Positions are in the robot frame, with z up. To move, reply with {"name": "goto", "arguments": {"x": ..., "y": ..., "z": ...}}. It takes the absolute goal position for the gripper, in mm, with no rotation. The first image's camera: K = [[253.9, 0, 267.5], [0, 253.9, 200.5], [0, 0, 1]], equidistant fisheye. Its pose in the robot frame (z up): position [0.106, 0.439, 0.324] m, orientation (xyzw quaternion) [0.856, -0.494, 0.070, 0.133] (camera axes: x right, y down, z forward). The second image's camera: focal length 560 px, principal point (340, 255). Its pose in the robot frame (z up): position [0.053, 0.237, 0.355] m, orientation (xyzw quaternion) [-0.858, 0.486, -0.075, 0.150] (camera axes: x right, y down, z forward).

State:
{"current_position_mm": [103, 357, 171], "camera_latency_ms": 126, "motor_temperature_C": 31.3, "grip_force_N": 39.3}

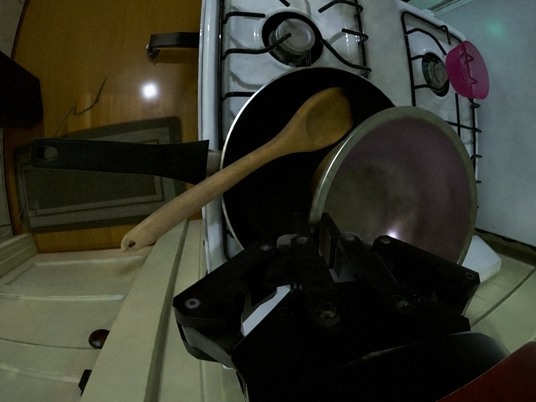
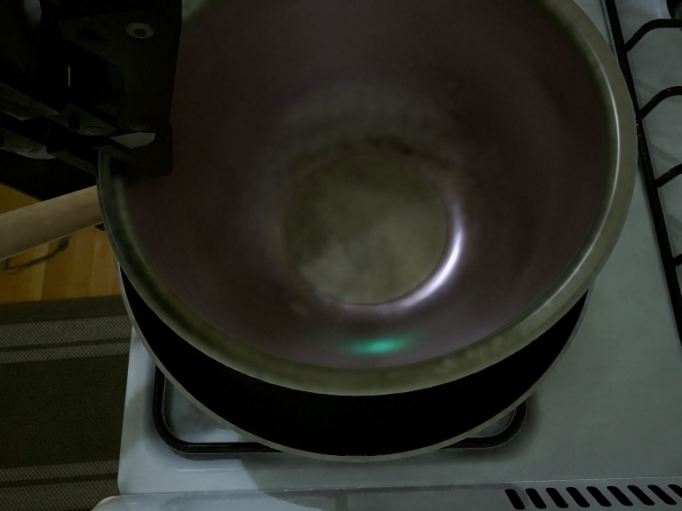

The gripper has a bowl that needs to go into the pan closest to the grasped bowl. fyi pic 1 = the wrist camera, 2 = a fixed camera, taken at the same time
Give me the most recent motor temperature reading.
31.3 C

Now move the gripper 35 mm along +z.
{"name": "goto", "arguments": {"x": 103, "y": 357, "z": 206}}
